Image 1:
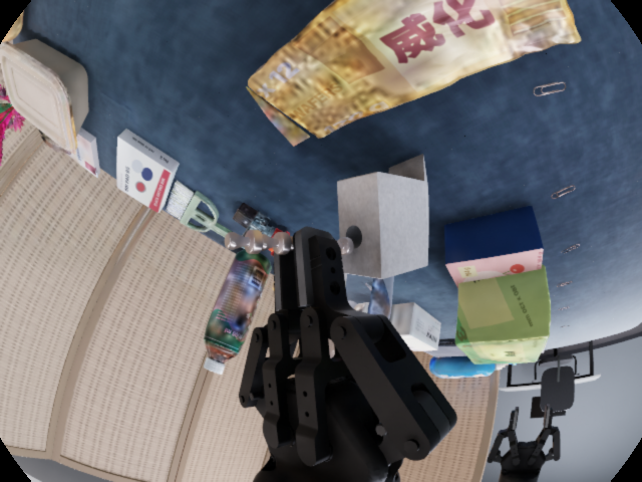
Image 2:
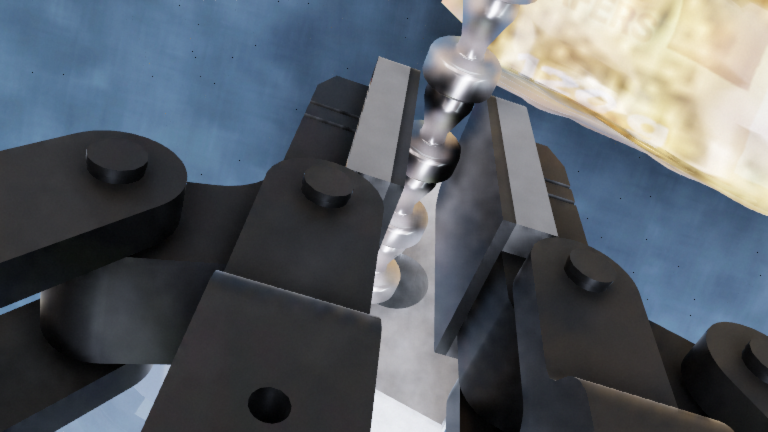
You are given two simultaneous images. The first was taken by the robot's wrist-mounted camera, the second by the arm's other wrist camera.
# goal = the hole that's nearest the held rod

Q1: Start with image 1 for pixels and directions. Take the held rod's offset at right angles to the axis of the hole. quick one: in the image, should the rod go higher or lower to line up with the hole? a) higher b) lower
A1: a

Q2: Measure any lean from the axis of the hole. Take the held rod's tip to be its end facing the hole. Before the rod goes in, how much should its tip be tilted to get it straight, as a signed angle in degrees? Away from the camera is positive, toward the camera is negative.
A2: -7°

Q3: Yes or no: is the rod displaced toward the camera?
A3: No

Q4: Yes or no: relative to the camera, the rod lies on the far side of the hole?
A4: Yes

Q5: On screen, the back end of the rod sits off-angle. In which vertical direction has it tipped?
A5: Up

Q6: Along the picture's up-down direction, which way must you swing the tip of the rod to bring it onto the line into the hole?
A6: Upward

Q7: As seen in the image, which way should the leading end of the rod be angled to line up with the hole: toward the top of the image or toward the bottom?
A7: top
